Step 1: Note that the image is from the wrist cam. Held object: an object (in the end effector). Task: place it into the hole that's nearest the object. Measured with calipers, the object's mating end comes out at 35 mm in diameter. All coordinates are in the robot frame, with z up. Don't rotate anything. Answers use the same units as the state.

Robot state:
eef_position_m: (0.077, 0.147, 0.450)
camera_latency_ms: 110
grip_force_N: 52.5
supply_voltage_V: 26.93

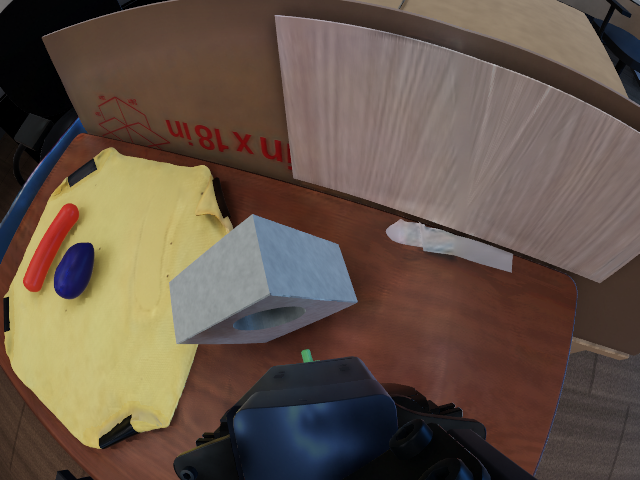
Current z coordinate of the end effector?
0.450
